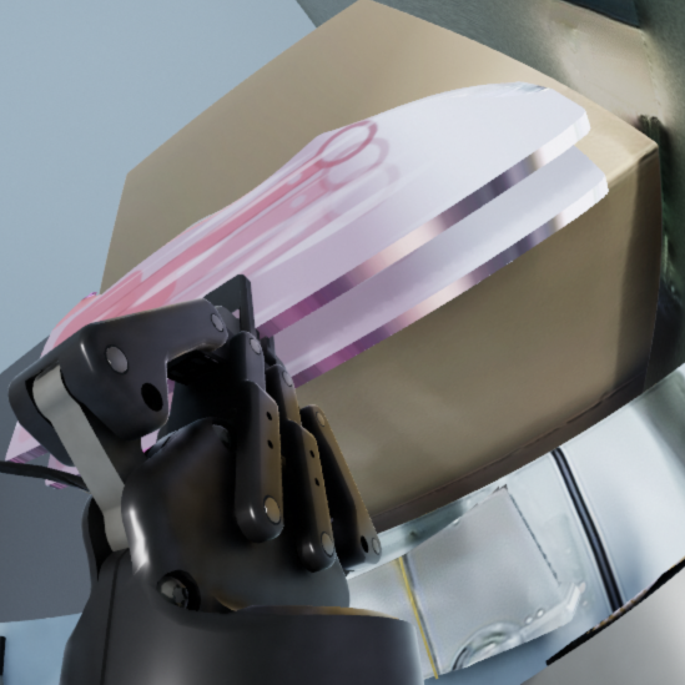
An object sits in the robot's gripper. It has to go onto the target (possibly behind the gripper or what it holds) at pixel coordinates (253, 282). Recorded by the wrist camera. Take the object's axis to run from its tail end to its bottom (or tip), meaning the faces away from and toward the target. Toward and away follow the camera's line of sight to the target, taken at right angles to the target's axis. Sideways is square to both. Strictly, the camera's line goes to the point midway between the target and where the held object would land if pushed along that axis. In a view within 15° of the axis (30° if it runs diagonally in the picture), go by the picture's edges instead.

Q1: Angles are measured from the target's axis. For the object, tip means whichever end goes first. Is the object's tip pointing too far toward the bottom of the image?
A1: Yes
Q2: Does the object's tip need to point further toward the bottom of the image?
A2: No
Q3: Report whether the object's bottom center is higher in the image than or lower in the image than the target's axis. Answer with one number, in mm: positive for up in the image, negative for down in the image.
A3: -0.8
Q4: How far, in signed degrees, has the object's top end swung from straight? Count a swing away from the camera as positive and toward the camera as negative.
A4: +4°
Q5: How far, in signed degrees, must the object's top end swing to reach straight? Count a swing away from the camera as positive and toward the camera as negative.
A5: -4°
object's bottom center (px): (231, 263)
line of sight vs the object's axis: 63°
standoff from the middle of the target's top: 15.5 mm
